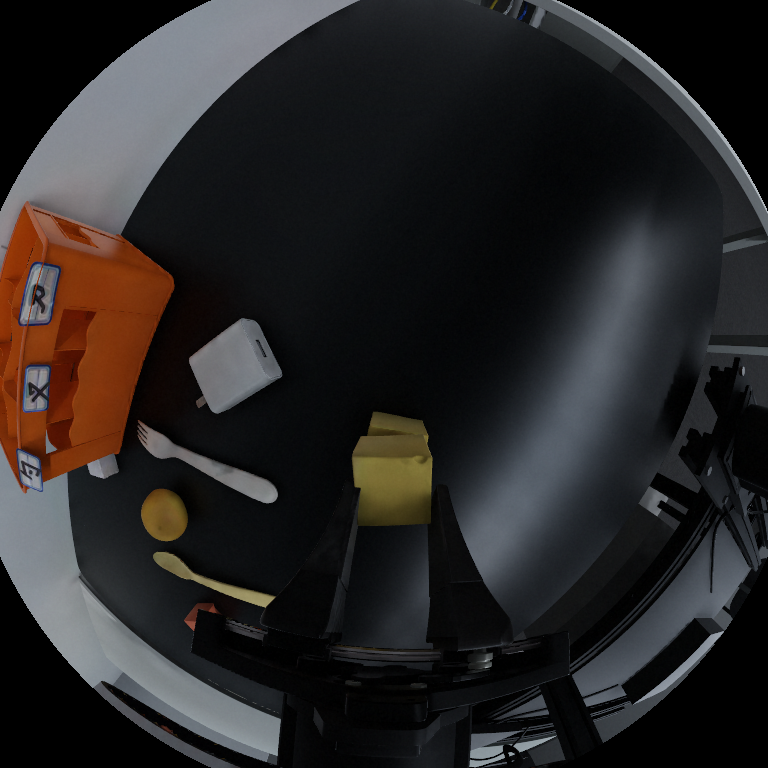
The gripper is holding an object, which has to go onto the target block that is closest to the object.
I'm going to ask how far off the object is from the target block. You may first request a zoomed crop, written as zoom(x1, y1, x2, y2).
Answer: zoom(350, 410, 470, 530)
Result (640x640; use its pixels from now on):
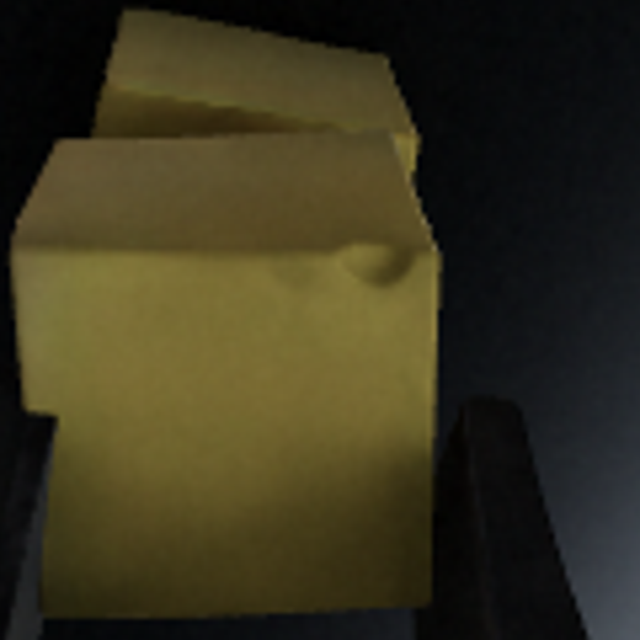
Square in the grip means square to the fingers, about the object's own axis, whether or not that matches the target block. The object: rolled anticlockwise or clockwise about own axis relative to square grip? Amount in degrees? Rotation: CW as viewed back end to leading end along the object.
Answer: 7° anticlockwise
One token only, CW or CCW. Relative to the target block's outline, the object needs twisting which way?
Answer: CW
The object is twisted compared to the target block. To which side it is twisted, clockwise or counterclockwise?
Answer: Counterclockwise
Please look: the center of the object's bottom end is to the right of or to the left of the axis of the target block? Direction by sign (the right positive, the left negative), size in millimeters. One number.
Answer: +0.1
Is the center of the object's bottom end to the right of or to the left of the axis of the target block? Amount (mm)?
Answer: 0.1 mm right
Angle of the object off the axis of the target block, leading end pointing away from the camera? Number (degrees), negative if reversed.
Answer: 0
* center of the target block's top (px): [232, 263]
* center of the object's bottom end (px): [231, 294]
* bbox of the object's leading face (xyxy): [53, 124, 400, 448]
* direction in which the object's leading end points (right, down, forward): [0.04, -0.10, 0.99]
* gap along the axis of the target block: 8.1 mm
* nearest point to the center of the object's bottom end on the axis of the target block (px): [231, 291]
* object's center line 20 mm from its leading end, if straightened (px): [230, 377]
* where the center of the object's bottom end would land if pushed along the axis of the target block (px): [232, 266]
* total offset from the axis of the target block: 0.3 mm
